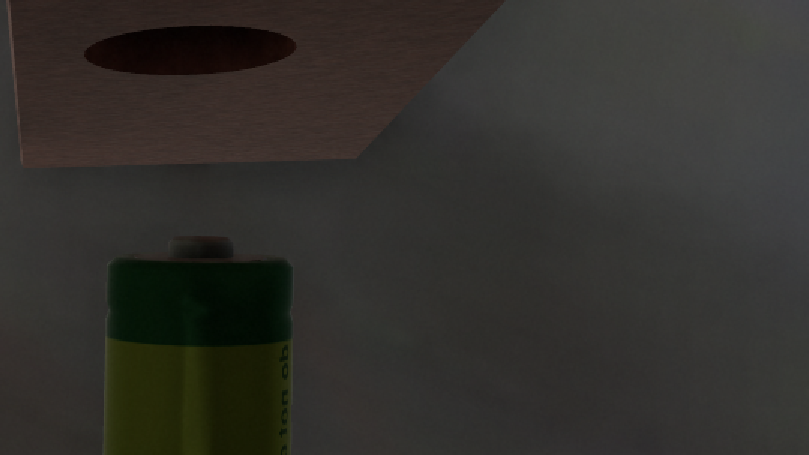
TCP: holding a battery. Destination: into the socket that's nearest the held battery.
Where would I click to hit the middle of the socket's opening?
[190, 51]

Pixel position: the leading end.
[200, 237]

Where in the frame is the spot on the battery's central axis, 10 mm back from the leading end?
[197, 421]

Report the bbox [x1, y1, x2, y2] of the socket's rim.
[84, 25, 296, 75]

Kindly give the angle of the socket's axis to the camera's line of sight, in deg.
77

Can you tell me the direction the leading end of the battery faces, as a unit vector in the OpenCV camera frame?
[0.02, -1.00, 0.06]

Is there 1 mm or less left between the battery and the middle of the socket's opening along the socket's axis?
no

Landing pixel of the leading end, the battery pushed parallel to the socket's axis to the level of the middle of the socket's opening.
[194, 71]

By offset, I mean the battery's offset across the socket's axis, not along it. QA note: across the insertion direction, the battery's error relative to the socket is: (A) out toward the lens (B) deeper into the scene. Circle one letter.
B

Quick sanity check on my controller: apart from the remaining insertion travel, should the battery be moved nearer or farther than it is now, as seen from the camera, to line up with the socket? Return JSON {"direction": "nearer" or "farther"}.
{"direction": "nearer"}

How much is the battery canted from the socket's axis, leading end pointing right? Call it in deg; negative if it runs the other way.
3

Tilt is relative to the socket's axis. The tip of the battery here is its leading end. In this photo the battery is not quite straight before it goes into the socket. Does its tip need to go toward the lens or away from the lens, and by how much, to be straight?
Away from the lens, 11°

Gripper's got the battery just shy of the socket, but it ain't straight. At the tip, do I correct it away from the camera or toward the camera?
Away

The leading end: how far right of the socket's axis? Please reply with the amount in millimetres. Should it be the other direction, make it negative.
0
